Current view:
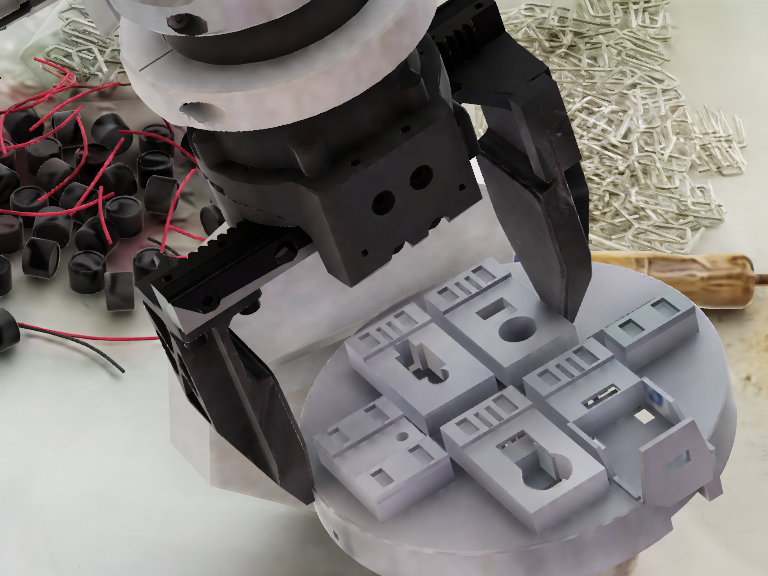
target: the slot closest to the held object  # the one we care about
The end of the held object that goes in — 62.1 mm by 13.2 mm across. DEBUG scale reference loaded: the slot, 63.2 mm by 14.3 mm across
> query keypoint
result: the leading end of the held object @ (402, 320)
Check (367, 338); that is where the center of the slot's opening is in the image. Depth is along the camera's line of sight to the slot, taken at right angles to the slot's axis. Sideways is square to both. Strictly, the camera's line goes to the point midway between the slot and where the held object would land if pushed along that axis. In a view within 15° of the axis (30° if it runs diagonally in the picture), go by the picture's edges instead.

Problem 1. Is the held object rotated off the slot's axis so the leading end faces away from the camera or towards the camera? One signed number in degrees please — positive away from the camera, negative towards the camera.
10
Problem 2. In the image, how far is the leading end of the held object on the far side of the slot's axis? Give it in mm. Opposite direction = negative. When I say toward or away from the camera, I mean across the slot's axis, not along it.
3.6
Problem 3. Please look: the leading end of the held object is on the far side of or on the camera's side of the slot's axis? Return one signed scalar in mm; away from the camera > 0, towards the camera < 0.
3.6
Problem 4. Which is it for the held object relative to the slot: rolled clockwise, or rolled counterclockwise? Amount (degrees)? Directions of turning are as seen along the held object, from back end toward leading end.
counterclockwise, 11 degrees
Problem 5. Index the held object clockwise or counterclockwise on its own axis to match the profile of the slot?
clockwise
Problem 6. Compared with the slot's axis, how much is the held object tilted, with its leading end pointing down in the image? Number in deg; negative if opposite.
1
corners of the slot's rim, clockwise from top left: (264, 362), (467, 274), (464, 316), (264, 404)
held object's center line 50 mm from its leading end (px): (508, 411)
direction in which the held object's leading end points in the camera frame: [-0.51, -0.44, 0.74]
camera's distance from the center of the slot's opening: 64.8 cm
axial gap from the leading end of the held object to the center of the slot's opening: 1.4 mm
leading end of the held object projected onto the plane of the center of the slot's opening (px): (399, 317)
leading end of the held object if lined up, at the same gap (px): (370, 341)
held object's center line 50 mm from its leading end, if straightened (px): (520, 429)
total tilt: 10 degrees
